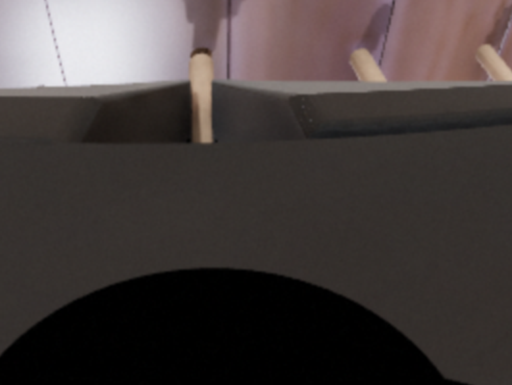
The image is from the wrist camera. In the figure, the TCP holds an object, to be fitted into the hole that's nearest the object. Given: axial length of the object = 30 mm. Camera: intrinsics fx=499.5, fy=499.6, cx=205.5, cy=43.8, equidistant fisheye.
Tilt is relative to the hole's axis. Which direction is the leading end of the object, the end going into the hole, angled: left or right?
right
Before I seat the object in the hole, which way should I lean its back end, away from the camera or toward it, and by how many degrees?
Toward the camera, by 4.8 degrees.
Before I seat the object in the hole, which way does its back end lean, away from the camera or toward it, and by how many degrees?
Away from the camera, by 4.8 degrees.
